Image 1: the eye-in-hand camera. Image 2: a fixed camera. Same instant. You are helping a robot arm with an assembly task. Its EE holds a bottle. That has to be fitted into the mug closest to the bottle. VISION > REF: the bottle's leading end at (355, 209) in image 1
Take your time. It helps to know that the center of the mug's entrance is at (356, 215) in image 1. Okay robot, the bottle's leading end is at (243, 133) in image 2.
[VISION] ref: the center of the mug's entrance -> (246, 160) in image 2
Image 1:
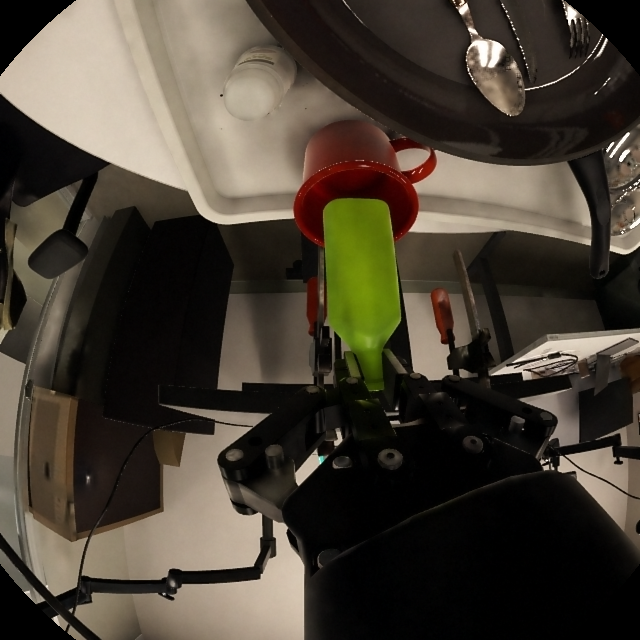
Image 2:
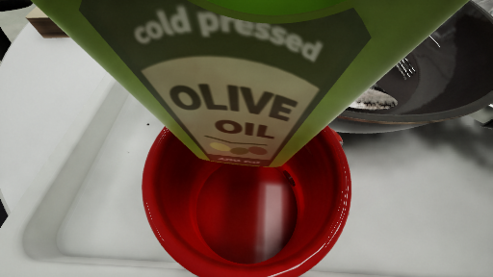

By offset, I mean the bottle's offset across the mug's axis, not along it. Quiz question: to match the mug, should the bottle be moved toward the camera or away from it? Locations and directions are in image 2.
Toward it
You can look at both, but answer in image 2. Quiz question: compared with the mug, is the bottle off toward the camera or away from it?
Away from it
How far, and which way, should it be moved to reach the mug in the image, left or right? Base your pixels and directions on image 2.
1.4 mm right
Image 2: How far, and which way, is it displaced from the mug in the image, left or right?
1.4 mm left
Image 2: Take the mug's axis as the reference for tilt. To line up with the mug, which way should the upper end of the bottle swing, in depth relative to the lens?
Away from the lens
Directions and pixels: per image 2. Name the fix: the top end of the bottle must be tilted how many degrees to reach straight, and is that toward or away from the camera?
16.2 degrees away from the camera
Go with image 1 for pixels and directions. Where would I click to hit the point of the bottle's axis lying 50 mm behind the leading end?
(362, 279)
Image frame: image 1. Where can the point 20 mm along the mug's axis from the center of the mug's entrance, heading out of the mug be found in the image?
(359, 235)
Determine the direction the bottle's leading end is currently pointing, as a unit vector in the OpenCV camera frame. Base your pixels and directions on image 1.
[-0.04, -0.99, 0.14]
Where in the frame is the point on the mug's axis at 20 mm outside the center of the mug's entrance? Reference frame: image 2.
(246, 135)
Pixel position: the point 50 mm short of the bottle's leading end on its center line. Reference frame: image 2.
(242, 58)
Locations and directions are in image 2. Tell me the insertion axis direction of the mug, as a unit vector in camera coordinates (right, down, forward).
[-0.01, 0.54, 0.84]
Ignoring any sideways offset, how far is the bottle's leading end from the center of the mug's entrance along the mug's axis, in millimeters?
5.3 mm
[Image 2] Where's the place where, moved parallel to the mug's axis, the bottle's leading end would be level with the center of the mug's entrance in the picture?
(243, 140)
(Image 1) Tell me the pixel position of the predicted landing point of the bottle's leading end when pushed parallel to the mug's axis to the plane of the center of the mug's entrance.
(355, 204)
